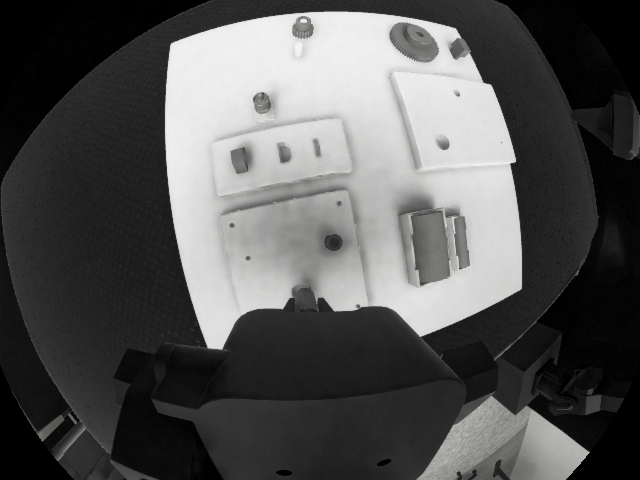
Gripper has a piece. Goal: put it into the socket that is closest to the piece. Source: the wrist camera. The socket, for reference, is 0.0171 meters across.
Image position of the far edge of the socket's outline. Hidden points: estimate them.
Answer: (303, 302)

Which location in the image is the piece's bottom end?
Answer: (304, 296)

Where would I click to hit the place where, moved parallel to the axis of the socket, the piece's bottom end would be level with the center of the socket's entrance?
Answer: (304, 295)

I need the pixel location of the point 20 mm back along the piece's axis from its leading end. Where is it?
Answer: (305, 304)

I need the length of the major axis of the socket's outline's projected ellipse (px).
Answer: 21

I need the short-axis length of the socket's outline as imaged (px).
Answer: 20

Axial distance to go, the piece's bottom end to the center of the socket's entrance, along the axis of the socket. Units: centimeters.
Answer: Hard to tell at this size: probably 0.00 to 1.80 cm. A closer look would settle it.

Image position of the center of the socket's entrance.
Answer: (301, 292)

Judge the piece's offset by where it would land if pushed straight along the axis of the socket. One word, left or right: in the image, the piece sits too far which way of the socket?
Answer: right

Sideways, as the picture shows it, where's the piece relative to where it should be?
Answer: Too far right

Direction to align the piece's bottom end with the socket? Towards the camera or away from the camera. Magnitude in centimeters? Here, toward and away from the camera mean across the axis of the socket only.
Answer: 0.30 cm towards

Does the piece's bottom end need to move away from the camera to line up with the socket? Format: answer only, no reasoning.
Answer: No
